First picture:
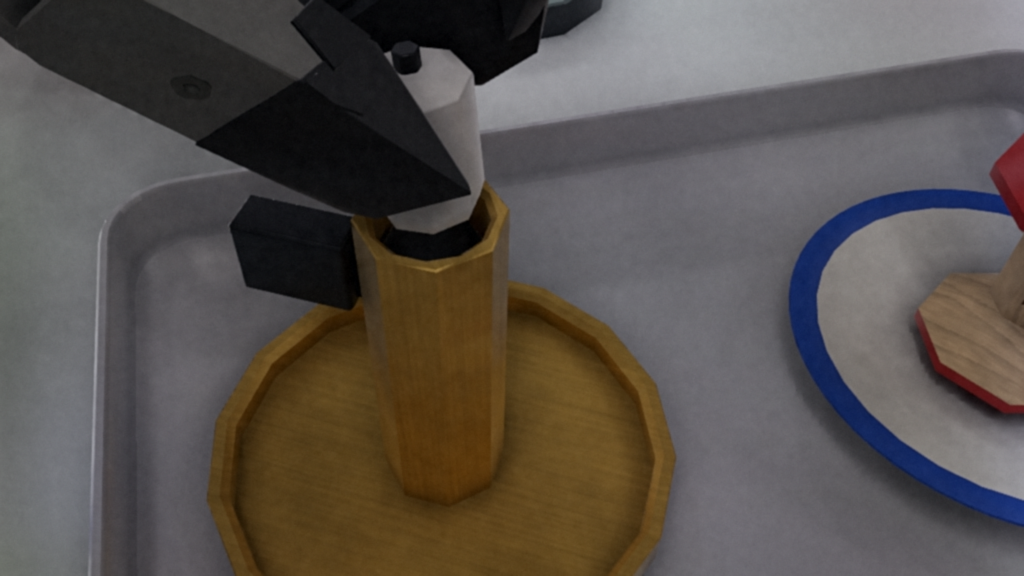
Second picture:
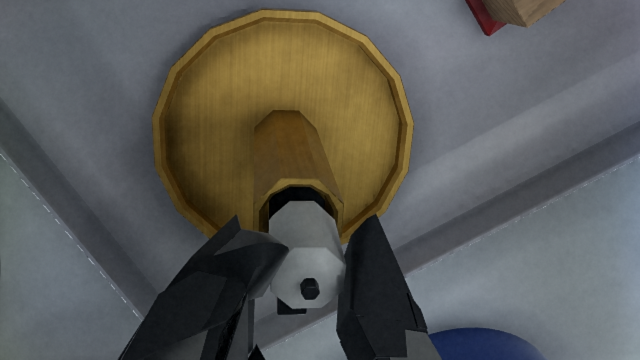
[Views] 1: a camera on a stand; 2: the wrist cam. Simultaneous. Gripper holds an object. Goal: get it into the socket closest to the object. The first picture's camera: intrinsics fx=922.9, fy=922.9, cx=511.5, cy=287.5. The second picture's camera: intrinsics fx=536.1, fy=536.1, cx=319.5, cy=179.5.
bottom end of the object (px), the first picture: (430, 201)
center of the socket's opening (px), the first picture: (431, 213)
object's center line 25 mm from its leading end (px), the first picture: (406, 60)
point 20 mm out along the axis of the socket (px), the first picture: (425, 109)
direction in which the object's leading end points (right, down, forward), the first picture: [0.06, 0.69, 0.72]
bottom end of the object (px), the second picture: (300, 225)
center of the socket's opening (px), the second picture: (298, 220)
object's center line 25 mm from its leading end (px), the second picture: (309, 287)
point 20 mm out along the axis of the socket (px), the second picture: (305, 260)
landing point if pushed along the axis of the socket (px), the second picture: (299, 220)
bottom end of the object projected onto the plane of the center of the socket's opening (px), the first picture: (431, 215)
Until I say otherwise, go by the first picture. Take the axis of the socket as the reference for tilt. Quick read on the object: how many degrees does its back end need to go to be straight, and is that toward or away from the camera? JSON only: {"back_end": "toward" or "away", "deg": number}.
{"back_end": "toward", "deg": 2}
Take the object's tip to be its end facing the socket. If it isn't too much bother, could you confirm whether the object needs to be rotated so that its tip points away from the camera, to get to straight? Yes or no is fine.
Yes
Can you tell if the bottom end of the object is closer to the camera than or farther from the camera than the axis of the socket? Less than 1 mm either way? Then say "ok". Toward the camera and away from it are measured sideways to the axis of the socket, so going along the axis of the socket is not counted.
ok
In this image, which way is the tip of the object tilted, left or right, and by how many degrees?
Right, 5 degrees
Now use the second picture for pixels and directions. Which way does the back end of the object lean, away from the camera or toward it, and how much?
Away from the camera, 5 degrees.
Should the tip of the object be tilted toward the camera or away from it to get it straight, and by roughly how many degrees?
Away from the camera, 5°
